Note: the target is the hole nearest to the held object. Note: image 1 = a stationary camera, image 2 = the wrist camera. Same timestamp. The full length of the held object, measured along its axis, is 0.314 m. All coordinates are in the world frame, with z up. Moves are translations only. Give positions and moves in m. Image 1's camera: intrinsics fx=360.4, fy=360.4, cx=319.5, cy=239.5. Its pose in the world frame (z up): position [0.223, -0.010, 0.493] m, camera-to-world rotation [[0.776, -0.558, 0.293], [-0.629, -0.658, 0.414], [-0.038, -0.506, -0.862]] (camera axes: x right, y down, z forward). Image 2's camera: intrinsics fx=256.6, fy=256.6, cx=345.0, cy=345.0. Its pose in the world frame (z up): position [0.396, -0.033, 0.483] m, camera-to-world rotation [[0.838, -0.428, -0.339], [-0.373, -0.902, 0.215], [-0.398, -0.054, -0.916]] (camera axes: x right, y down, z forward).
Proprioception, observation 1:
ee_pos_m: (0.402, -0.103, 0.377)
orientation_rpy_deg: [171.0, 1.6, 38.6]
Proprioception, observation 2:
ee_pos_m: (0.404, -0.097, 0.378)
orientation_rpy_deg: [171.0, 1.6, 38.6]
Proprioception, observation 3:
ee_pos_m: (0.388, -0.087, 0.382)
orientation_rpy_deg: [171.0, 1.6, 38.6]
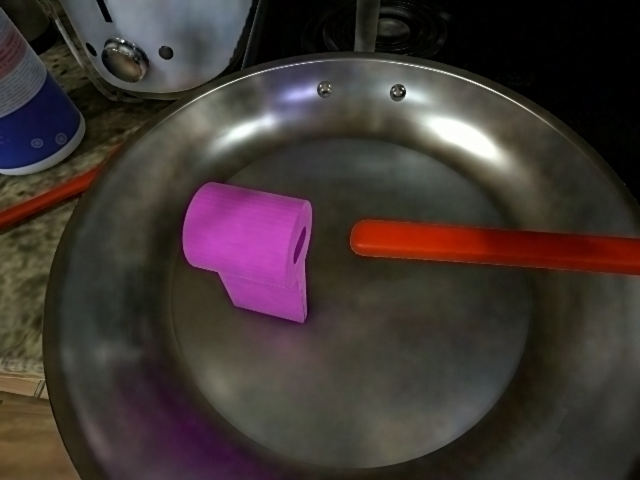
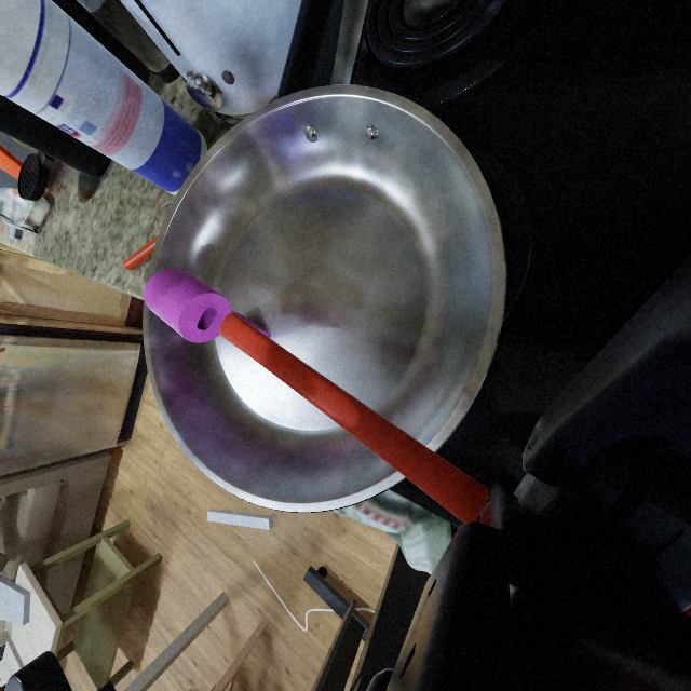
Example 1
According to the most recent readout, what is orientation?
[171.0, 1.6, 38.6]
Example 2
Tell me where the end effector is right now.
(0.388, -0.087, 0.382)
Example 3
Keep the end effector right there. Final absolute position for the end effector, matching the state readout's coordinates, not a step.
(0.388, -0.087, 0.382)
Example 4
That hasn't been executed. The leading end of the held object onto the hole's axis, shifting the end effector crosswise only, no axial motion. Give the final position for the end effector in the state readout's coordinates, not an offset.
(0.382, -0.091, 0.378)
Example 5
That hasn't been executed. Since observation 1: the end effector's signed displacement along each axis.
(-0.014, 0.016, 0.005)
